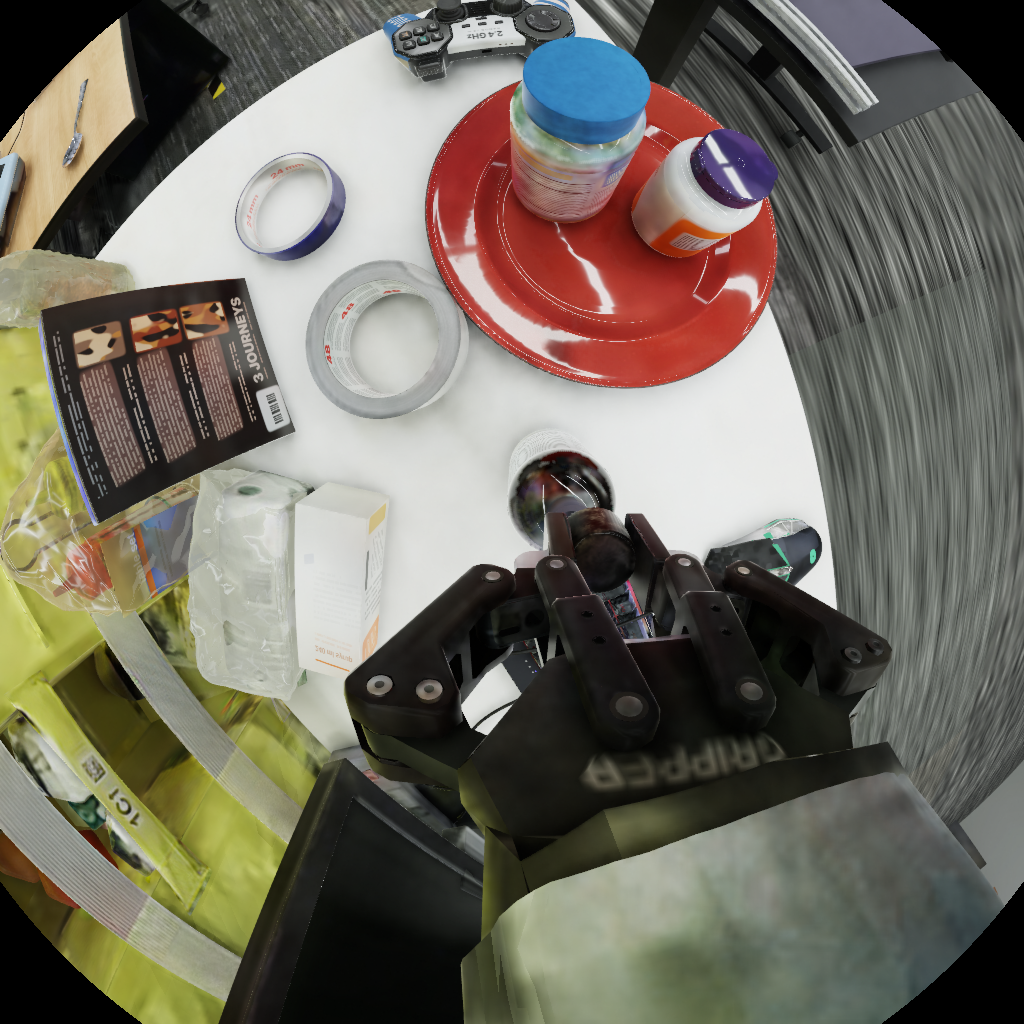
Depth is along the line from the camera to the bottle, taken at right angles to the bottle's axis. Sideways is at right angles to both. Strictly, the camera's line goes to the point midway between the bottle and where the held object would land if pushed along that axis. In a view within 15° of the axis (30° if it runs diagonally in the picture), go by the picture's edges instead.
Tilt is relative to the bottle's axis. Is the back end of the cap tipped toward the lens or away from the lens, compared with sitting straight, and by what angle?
Away from the lens, 6°
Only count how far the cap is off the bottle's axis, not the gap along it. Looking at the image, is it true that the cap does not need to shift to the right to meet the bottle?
Yes
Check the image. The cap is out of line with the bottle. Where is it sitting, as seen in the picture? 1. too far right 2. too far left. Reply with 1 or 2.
1
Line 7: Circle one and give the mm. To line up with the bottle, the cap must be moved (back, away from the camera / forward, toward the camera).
Back, away from the camera, 3.6 mm
